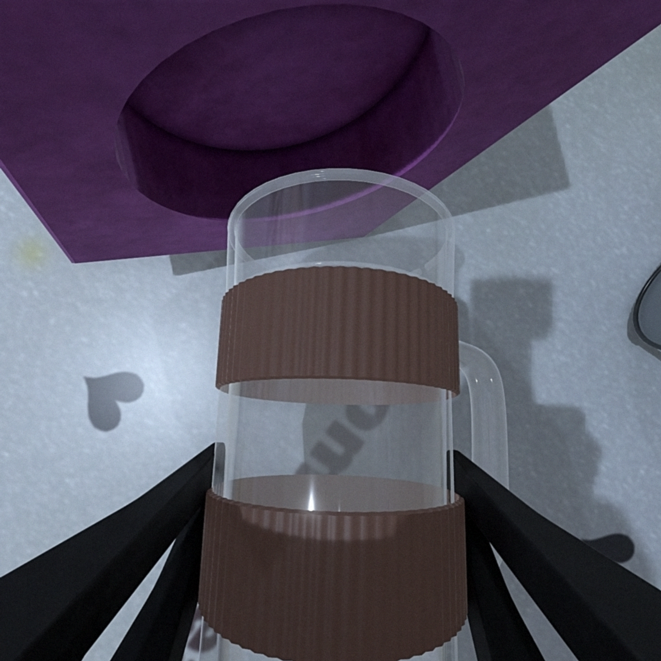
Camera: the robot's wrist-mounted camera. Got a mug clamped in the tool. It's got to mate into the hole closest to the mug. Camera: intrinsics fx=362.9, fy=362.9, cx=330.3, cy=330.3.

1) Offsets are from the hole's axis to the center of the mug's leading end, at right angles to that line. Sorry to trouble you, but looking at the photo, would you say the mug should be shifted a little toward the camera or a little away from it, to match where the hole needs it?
toward
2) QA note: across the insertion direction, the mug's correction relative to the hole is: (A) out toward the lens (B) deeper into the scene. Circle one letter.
A
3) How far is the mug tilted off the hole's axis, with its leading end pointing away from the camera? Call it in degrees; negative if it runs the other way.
15
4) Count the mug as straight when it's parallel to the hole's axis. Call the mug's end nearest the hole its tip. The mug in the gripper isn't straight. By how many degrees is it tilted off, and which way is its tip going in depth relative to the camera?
15°, tip away from the camera
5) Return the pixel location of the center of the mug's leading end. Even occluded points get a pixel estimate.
(340, 243)
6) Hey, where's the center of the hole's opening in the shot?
(298, 157)
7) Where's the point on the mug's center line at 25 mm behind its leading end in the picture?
(338, 314)
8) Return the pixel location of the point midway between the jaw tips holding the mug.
(335, 462)
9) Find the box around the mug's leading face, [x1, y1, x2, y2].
[228, 166, 454, 286]
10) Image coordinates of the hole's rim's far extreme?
(314, 212)
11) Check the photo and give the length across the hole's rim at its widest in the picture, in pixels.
356 px
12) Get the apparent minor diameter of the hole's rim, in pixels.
205 px
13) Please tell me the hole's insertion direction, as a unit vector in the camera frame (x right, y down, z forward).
[-0.23, -0.97, 0.03]
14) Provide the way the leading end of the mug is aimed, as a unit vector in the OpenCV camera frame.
[0.03, -0.96, 0.27]
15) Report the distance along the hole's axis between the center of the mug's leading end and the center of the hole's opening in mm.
14 mm
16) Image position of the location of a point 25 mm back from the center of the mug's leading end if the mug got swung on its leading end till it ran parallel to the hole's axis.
(357, 316)
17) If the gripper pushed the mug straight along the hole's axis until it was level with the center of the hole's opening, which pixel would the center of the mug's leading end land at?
(330, 202)
